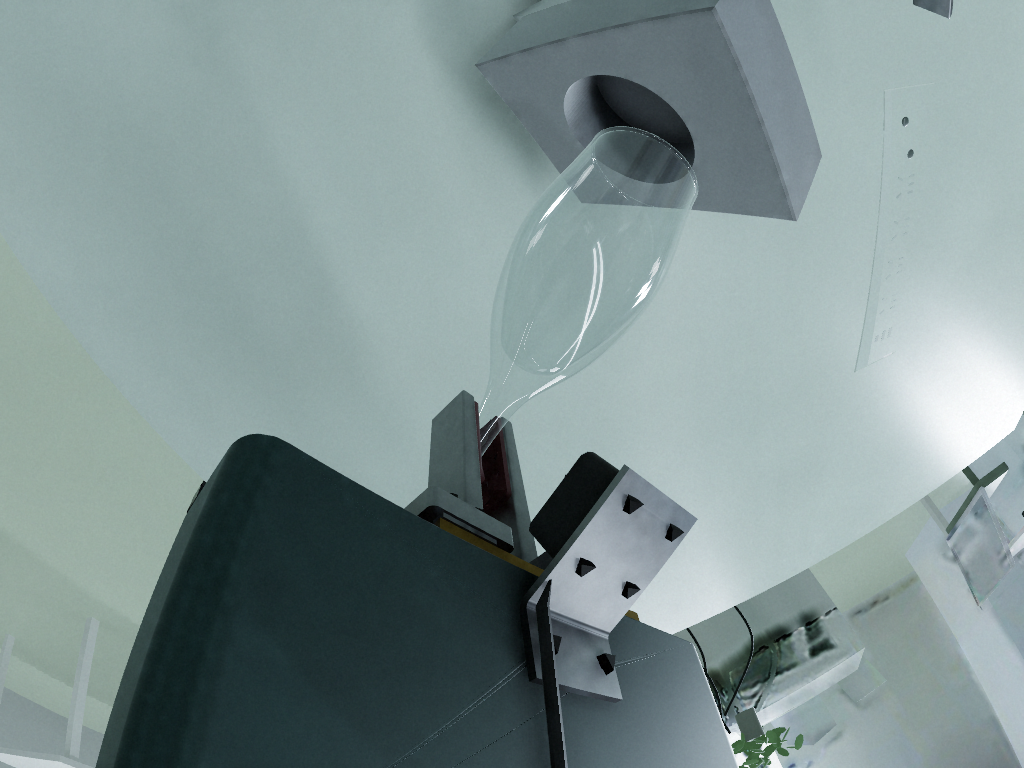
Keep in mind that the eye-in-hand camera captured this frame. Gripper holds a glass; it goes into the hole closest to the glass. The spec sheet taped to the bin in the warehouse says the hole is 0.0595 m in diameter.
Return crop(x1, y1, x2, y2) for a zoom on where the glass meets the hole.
crop(400, 0, 950, 550)
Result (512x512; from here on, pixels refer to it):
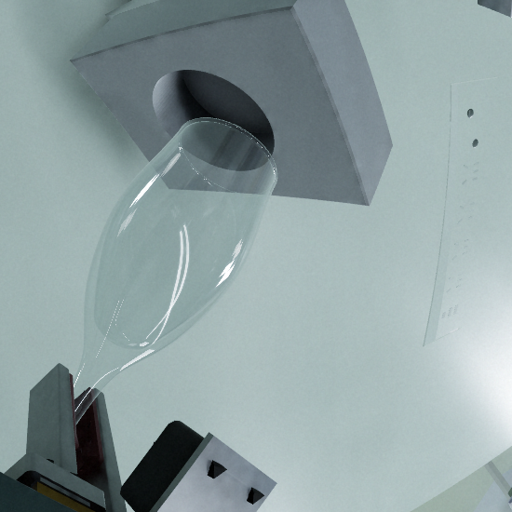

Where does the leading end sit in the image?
(227, 158)

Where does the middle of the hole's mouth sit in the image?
(211, 123)

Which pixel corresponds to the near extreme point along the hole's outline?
(234, 84)

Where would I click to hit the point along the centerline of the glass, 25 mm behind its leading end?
(202, 197)

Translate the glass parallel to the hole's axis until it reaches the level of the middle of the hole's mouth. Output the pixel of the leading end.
(233, 148)

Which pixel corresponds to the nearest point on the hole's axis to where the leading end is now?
(205, 132)

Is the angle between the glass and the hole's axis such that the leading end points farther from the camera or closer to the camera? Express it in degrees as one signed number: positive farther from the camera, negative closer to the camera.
0

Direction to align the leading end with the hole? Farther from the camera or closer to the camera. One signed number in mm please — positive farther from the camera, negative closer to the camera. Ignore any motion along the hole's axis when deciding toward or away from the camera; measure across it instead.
-7

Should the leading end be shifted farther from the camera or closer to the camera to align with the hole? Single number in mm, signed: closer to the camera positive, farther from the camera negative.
7
